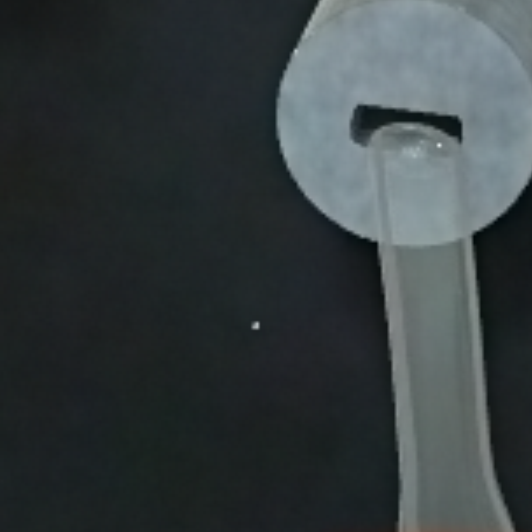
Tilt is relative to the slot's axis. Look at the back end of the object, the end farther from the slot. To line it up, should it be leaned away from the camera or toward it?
Away

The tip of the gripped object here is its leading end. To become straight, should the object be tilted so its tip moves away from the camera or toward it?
It should be tilted so its tip moves toward the camera.

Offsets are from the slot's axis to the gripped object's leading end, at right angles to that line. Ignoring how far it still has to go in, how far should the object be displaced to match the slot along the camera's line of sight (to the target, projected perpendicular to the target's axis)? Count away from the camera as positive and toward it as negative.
+2 mm

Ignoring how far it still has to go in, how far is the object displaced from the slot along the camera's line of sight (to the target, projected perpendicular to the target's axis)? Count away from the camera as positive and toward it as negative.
-2 mm

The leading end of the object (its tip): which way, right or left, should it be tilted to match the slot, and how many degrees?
Right, 11°

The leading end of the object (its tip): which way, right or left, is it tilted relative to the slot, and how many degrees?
Left, 11°

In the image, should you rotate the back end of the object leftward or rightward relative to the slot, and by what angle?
Leftward, 11°
